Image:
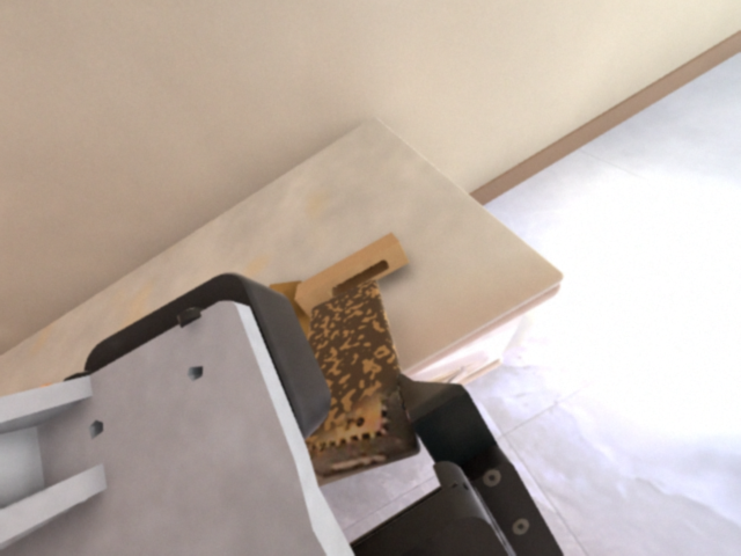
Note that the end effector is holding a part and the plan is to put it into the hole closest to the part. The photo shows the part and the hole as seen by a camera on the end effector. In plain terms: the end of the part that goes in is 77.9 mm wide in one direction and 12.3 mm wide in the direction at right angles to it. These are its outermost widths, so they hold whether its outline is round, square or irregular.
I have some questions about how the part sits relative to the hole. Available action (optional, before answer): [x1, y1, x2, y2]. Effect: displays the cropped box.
[170, 206, 520, 556]
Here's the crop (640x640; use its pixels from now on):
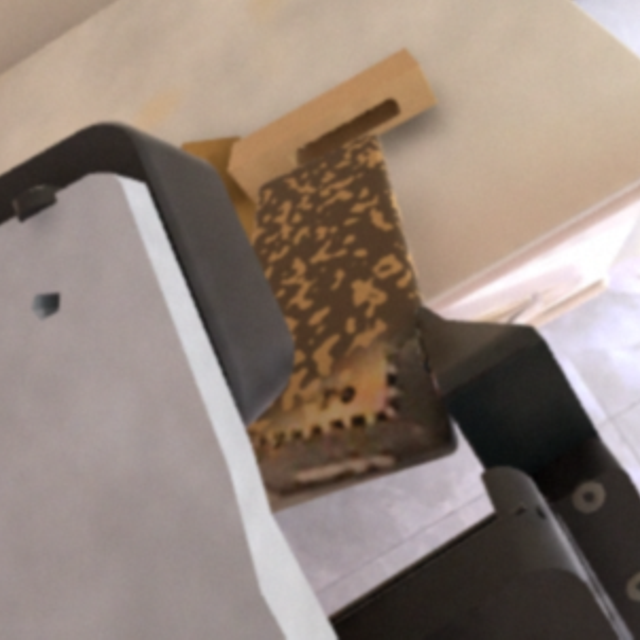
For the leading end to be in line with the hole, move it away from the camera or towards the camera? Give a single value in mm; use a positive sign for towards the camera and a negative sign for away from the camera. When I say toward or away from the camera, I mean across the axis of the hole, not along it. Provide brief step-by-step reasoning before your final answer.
Leading end at [319, 163], hole at [344, 134]
Gap along the axis ≈ 29.3 mm
Pushed straight in, it lands at [316, 140]
Its miss has a component of 0.9 px away from the camera
Scale that way ≈ 1.37 px/mm
Offset = 0.9 / 1.37 = 0.7 mm
Final answer: 0.7
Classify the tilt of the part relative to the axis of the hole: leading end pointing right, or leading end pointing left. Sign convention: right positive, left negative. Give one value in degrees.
4
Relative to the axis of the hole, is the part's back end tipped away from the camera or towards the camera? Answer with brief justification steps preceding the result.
Leading end at [319, 163]
50 mm back along its center line: [322, 224]
If it were straight, that would be at [326, 216]
The difference has a component of 8.0 px away from the camera
At about 1.63 px/mm, that's 8.0 / 1.63 = 4.9 mm
Its back end leans asin(4.9 / 50) = 6° that way, so its leading end points towards the camera
Final answer: Away
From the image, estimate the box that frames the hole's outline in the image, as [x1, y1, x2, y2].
[286, 96, 402, 170]
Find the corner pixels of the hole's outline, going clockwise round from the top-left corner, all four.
[286, 155], [393, 96], [402, 112], [297, 170]
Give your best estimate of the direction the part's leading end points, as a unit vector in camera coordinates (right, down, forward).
[-0.12, -0.54, 0.83]
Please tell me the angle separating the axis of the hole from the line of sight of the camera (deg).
28
